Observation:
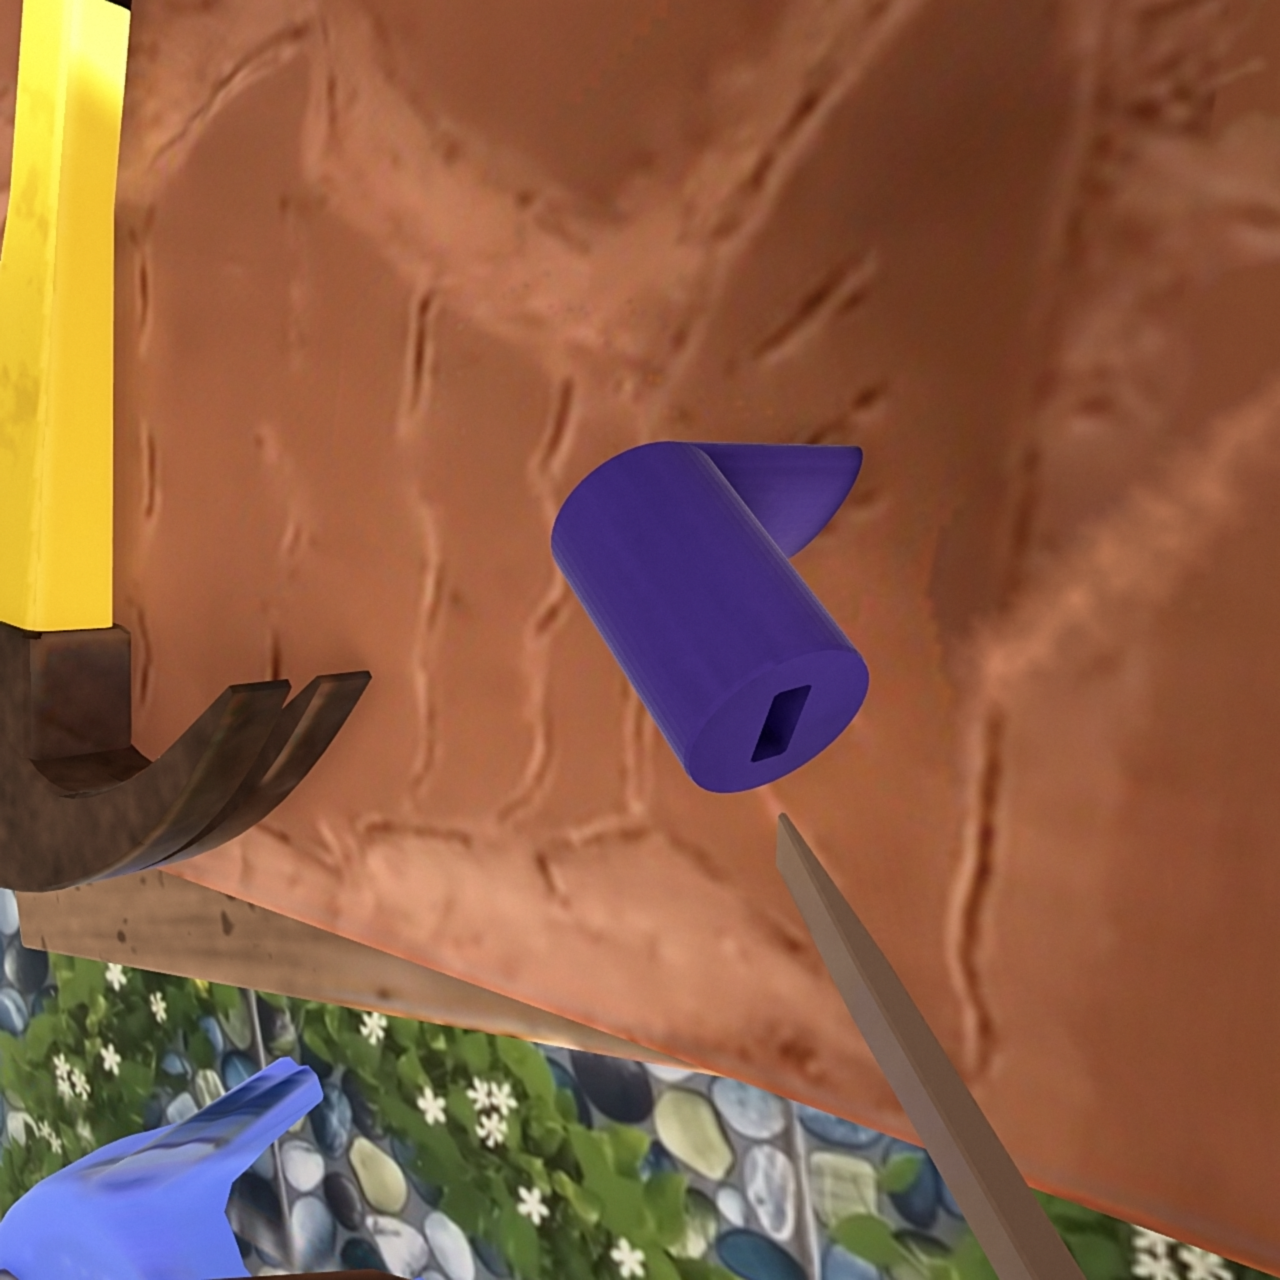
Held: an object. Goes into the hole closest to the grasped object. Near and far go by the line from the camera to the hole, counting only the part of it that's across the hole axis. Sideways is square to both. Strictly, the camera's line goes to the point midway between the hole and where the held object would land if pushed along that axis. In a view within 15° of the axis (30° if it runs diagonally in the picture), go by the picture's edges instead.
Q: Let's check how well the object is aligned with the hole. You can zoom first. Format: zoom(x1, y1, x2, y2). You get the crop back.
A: zoom(620, 580, 1220, 1180)
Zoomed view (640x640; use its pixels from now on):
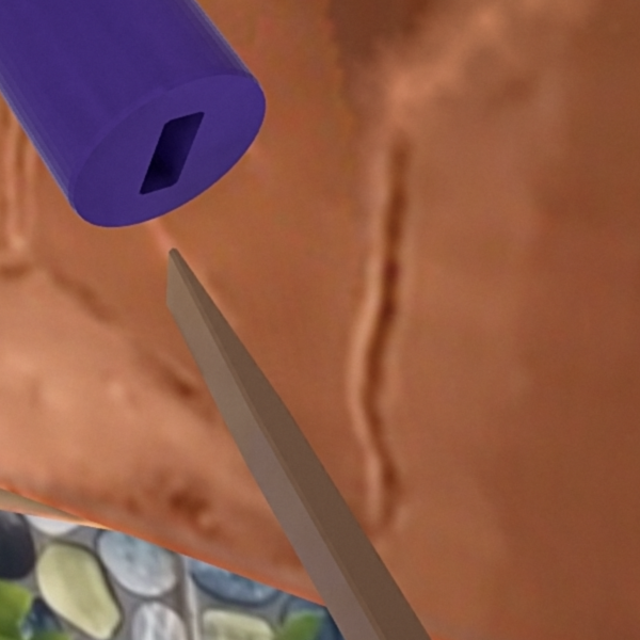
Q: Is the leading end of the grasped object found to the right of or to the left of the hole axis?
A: Left
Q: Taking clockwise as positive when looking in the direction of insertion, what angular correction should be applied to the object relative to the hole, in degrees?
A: 13°
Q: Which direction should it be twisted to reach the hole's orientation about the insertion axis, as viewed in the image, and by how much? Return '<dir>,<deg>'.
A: clockwise,13
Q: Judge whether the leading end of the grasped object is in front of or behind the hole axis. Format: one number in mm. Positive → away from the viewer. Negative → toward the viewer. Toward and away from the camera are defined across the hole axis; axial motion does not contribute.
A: 3.4
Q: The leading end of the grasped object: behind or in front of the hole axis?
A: Behind
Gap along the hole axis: 7.3 mm
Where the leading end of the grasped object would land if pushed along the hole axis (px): (126, 207)
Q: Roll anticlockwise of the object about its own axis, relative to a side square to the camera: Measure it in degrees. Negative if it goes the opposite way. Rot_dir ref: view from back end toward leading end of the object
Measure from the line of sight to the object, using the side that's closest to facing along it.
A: -18
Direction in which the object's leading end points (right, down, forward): [-0.39, -0.67, 0.63]
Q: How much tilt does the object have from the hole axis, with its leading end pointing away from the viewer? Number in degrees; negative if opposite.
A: 4
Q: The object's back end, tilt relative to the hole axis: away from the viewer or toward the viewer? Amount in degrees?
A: 4 degrees toward
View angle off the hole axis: 62 degrees
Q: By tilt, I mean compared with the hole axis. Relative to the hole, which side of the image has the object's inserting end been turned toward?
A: Right
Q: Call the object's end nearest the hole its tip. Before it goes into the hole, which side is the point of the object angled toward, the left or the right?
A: It's angled toward the right.
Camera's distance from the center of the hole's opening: 11.7 cm
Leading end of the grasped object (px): (171, 276)
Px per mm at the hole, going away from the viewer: 6.0
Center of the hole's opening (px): (171, 154)
